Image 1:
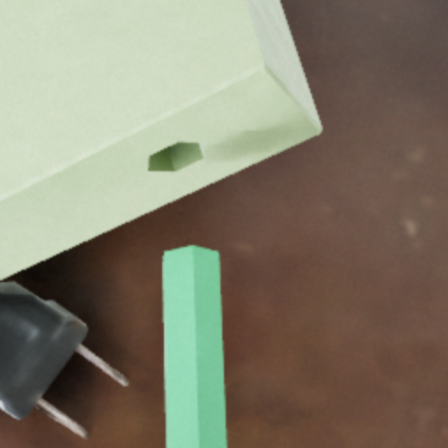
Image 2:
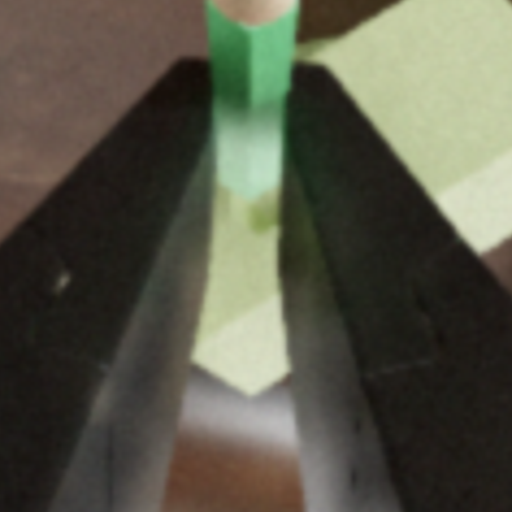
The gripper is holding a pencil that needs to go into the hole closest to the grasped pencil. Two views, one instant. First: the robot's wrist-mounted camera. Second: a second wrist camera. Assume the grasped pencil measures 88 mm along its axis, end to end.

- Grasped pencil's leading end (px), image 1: [190, 257]
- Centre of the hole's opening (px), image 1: [176, 157]
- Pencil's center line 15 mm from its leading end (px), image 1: [193, 369]
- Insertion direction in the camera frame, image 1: [-0.25, -0.94, 0.21]
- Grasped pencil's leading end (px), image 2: [249, 166]
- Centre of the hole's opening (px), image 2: [261, 198]
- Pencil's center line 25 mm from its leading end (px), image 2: [250, 122]
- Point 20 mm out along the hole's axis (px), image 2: [219, 155]
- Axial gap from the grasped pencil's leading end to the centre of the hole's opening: 13.7 mm
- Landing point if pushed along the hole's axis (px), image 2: [276, 195]
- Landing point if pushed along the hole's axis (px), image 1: [162, 161]

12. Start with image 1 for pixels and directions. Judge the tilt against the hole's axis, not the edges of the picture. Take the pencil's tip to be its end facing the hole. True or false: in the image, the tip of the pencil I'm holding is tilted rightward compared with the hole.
True

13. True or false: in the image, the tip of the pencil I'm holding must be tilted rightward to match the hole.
False

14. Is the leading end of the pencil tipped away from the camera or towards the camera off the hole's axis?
Away

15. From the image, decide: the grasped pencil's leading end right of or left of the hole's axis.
Left

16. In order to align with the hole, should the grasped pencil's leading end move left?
No

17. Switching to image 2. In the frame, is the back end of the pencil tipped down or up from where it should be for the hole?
down
